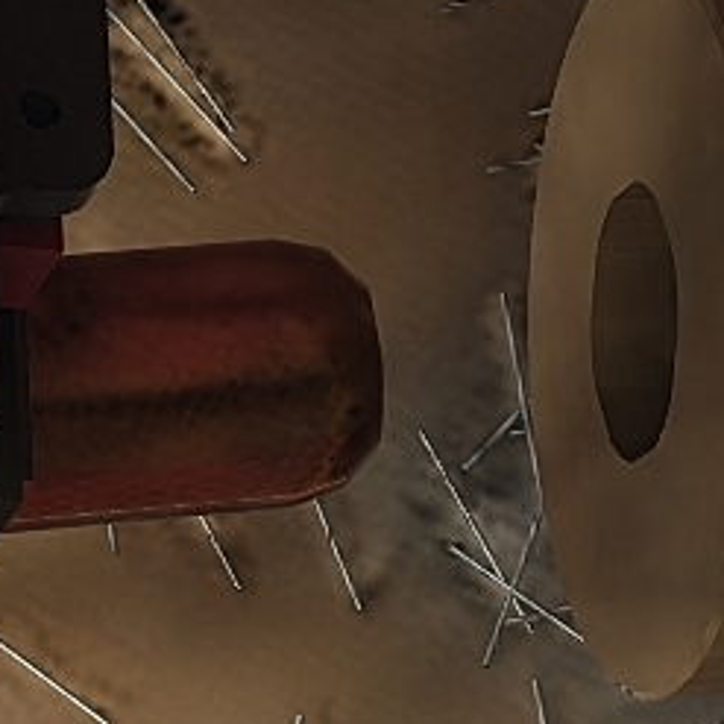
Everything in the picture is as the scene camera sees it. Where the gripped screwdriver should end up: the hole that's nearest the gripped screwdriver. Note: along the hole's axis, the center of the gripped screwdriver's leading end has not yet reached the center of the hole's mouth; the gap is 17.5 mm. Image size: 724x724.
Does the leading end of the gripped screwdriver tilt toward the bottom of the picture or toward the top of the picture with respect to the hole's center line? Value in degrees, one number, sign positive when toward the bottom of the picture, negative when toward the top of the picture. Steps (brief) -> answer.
Leading end at [384, 364]
20 mm back along its center line: [124, 386]
If it were straight, that would be at [128, 364]
The difference has a component of 22.6 px toward the bottom of the picture
At about 13.17 px/mm, that's 22.6 / 13.17 = 1.7 mm
Its tail end leans asin(1.7 / 20) = 5° that way, so its leading end points toward the top of the picture
So: -5
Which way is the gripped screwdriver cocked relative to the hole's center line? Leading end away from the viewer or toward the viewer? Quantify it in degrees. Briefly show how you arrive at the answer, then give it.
If it were straight, the gripped screwdriver would be seen about 75° from end-on
It's seen about 84° from end-on
Its tail end leans 84 - 75 = 9° away from the viewer, so its leading end points toward the viewer
So: 9° toward
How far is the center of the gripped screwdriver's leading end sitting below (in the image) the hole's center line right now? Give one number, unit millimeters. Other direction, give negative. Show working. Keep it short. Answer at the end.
Leading end at [384, 364], hole at [632, 322]
Gap along the axis ≈ 17.5 mm
Pushed straight in, it lands at [600, 364]
Its miss has a component of 42.2 px toward the bottom of the picture
Scale that way ≈ 12.89 px/mm
Offset = 42.2 / 12.89 = 3.3 mm
So: 3.3
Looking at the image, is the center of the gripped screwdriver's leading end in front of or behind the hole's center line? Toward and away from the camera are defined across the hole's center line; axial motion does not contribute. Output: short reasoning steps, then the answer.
Leading end at [384, 364], hole at [632, 322]
Gap along the axis ≈ 17.5 mm
Pushed straight in, it lands at [600, 364]
Its miss has a component of 32.4 px away from the viewer
Scale that way ≈ 3.95 px/mm
Offset = 32.4 / 3.95 = 8.2 mm
So: Behind
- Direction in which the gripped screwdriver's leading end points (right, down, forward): [0.98, -0.08, 0.16]
